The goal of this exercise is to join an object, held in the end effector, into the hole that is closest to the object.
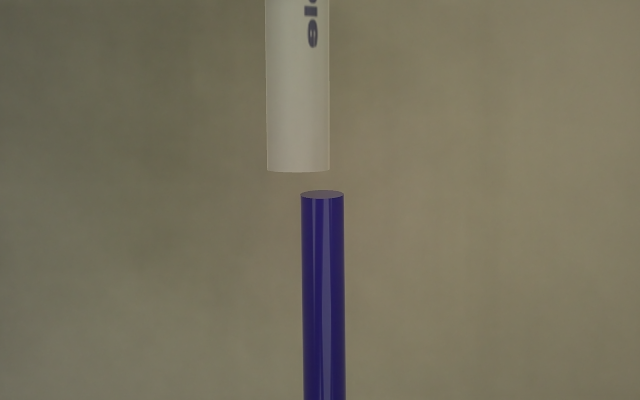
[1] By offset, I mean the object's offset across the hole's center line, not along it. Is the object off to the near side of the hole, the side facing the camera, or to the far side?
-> far
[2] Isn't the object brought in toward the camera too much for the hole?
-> No
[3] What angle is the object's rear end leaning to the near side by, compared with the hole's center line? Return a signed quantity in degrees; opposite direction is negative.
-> -4.1
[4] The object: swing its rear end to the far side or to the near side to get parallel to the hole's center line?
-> near side
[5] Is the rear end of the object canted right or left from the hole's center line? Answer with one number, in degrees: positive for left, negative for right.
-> -0.7
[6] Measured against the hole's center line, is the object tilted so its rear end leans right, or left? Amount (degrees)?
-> right, 0.7°
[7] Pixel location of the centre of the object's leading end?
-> (322, 194)
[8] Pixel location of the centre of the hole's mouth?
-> (298, 169)
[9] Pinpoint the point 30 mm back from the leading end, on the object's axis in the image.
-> (324, 394)
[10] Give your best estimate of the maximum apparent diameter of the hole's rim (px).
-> 52 px
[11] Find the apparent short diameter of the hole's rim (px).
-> 5 px
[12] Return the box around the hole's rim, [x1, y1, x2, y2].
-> [272, 167, 324, 171]
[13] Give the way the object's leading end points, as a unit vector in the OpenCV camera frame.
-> [-0.01, -0.98, -0.21]
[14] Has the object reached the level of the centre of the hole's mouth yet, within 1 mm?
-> no
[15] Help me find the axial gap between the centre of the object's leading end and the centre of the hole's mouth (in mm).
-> 3.7 mm
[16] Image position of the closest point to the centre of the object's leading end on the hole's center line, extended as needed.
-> (298, 197)
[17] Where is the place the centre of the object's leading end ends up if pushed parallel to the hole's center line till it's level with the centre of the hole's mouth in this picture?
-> (322, 167)
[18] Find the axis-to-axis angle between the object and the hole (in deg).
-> 4.2°
